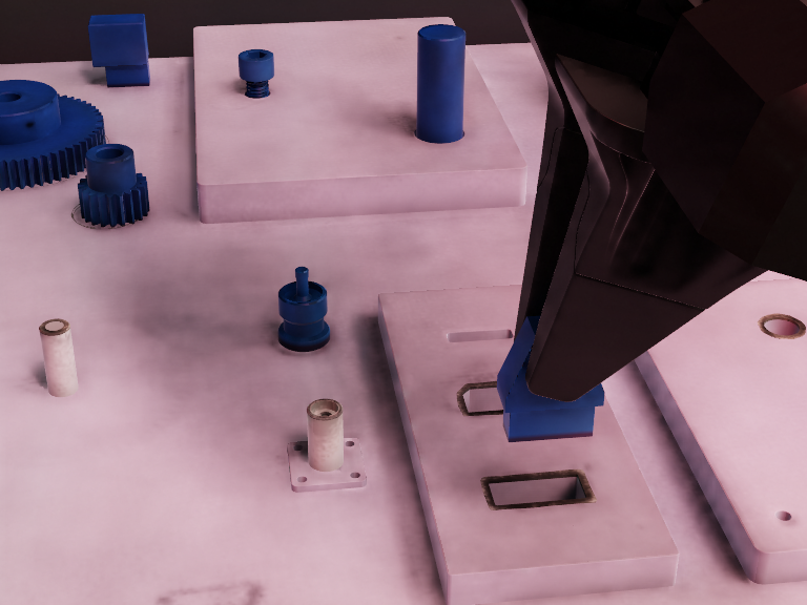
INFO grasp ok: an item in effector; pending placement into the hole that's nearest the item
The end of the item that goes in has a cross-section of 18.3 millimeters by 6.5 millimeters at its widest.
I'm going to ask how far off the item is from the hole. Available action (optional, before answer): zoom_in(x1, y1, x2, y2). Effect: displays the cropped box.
zoom_in(460, 390, 640, 570)
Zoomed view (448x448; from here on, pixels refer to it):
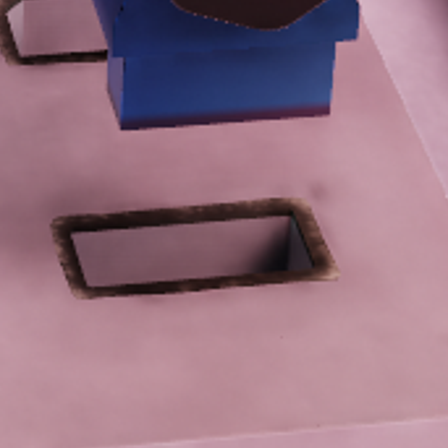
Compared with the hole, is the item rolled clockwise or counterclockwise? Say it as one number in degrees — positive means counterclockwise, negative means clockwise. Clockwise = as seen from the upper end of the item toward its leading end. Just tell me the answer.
-1
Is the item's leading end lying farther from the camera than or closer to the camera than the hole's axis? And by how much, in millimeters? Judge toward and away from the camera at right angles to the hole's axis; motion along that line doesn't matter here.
2 mm closer
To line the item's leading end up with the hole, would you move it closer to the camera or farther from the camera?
farther
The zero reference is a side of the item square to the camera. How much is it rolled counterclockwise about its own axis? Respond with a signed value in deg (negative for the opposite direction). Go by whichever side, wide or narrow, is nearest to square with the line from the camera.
15
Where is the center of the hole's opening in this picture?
(191, 248)
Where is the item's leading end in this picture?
(217, 101)
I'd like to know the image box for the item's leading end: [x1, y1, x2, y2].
[105, 72, 330, 131]
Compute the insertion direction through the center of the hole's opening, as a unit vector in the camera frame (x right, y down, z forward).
[0.00, 0.86, 0.51]
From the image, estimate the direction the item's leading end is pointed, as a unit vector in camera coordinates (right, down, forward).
[0.00, 0.86, 0.50]
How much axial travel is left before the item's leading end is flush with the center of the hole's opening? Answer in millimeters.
17 mm
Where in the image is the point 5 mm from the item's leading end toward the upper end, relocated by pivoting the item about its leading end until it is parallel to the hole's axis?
(220, 54)
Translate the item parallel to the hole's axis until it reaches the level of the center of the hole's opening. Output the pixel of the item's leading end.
(206, 260)
